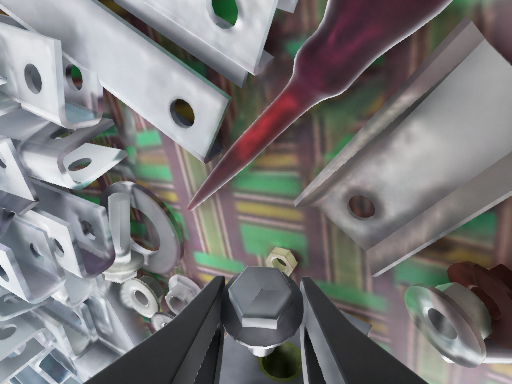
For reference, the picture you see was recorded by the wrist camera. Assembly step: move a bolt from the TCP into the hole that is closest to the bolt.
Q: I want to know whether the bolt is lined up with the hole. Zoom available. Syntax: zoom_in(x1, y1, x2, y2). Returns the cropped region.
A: zoom_in(160, 194, 350, 384)
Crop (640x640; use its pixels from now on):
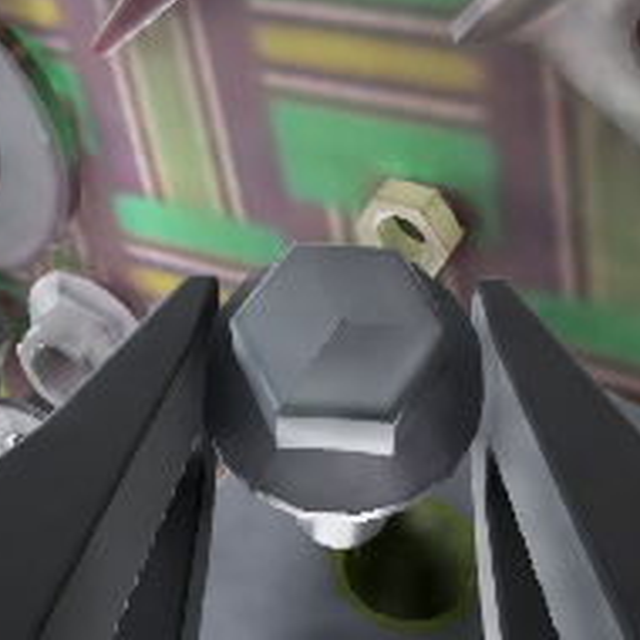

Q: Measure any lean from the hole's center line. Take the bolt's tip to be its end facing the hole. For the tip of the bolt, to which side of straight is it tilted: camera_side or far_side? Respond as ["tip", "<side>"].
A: ["tip", "far_side"]

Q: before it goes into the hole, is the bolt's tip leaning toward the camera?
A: no

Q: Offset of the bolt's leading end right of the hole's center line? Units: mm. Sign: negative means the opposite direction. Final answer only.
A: -7.0

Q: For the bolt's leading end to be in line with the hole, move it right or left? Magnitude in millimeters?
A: 7.0 mm right

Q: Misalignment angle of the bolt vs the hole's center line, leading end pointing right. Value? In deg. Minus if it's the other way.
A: 0

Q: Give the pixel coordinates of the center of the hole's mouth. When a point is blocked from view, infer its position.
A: (407,559)

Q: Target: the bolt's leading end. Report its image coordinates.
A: (342,500)

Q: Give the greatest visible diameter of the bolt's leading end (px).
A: 101

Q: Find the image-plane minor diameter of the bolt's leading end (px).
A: 98

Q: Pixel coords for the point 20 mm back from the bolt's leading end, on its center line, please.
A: (341,411)

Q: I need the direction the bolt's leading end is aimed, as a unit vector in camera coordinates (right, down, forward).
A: [0.01, 0.71, 0.71]

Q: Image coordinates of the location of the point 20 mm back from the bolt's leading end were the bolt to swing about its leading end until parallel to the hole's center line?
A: (344,360)

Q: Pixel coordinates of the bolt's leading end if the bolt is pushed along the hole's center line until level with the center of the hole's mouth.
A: (341,558)

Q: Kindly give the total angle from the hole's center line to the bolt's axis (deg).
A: 16
